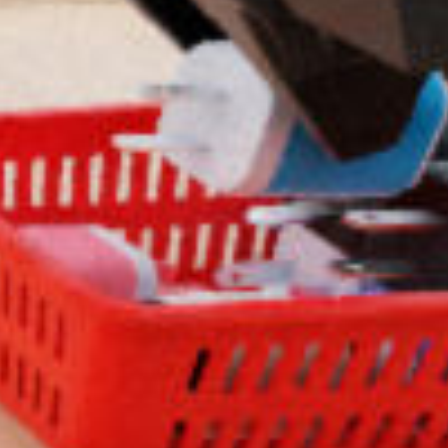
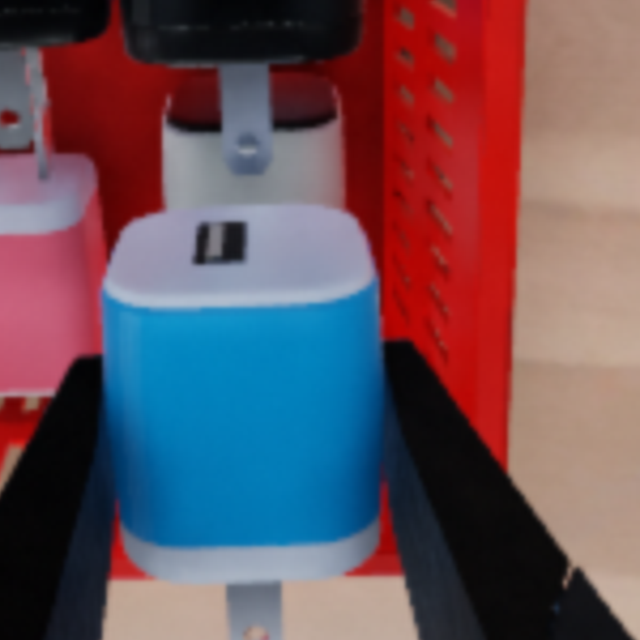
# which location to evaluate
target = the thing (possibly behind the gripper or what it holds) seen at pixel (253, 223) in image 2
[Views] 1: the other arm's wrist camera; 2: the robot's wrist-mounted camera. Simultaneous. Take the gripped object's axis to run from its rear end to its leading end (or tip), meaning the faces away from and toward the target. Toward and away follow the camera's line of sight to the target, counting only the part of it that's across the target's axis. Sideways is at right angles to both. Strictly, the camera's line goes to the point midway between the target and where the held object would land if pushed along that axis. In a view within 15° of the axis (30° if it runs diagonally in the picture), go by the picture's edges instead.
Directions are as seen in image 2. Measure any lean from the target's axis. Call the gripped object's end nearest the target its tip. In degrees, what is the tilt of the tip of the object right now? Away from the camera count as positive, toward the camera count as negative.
+3°
